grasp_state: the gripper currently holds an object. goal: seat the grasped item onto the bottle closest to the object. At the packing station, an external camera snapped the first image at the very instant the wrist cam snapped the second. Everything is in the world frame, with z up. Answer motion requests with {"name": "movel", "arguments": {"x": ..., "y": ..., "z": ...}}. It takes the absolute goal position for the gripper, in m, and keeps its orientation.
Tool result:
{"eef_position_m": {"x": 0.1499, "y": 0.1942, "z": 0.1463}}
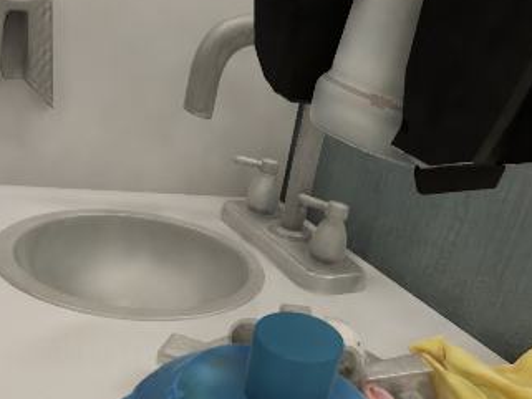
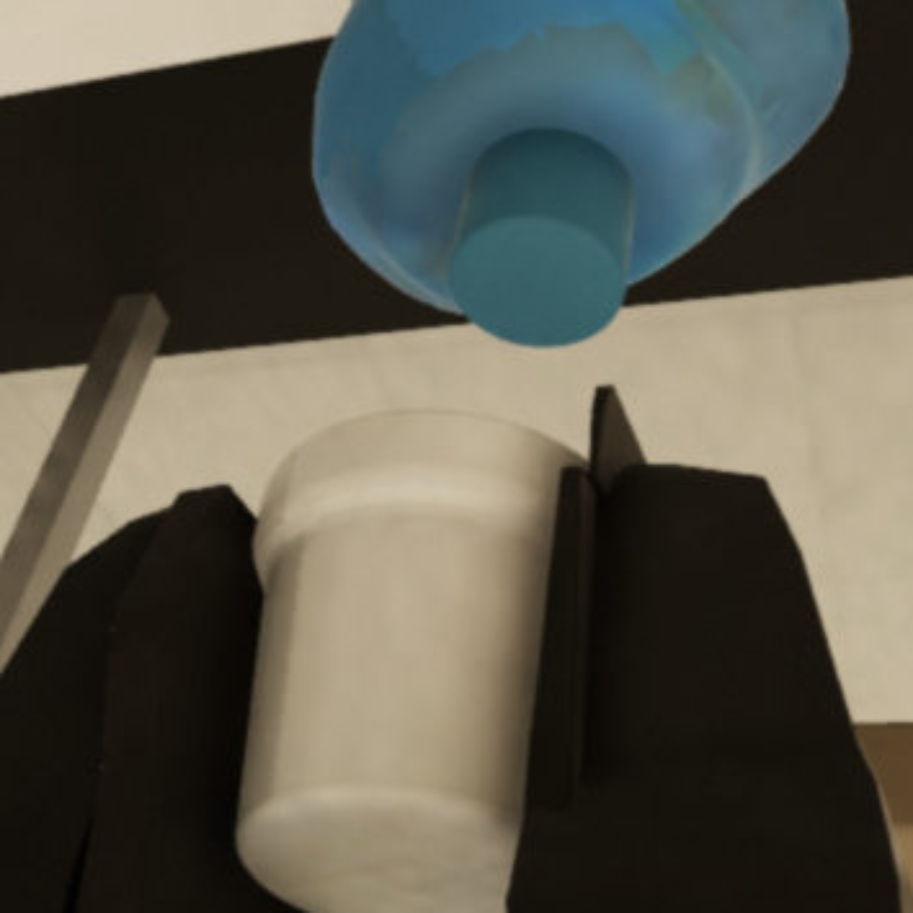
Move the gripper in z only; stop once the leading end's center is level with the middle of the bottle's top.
{"name": "movel", "arguments": {"x": 0.1499, "y": 0.1942, "z": 0.1137}}
